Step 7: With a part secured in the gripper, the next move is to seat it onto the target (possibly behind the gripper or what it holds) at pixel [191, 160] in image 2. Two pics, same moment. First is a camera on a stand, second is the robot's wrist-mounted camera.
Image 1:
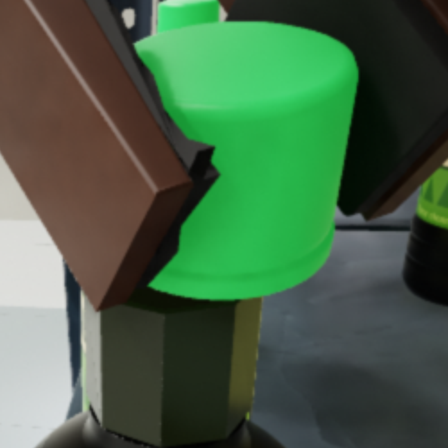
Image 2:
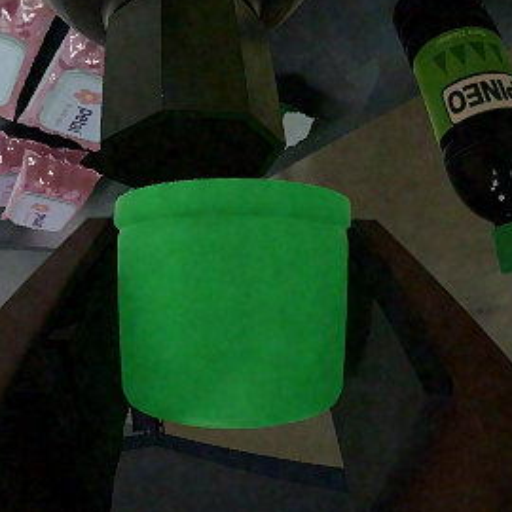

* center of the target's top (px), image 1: [171, 276]
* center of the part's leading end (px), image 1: [212, 236]
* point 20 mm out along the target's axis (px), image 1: [177, 137]
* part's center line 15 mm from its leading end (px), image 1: [222, 136]
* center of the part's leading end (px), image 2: [232, 204]
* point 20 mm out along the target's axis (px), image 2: [203, 315]
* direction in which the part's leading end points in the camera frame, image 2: [0.00, -1.00, 0.03]
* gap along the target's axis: 5.9 mm
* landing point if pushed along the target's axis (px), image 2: [228, 164]
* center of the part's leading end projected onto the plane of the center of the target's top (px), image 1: [209, 274]
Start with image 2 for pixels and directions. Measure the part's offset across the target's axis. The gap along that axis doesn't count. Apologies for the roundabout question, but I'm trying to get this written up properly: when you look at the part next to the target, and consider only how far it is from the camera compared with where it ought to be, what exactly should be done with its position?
Move it closer to the camera
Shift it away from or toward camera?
Toward
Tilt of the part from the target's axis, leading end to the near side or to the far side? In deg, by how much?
10° to the near side
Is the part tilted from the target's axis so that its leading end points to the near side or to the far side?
near side
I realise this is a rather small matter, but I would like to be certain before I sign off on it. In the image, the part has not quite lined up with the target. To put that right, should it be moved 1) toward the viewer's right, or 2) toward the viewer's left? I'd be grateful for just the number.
2
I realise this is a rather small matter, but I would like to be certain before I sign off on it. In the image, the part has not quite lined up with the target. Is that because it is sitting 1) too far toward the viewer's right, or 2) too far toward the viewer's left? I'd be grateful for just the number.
1
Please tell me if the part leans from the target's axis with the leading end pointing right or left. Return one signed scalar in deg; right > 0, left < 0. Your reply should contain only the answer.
5
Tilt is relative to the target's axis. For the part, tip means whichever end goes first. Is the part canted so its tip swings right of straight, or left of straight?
Right
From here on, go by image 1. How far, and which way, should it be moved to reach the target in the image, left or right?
5.3 mm left
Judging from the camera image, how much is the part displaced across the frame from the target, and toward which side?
5.3 mm toward the right
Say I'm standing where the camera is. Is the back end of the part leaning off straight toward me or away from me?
Toward
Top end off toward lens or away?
toward
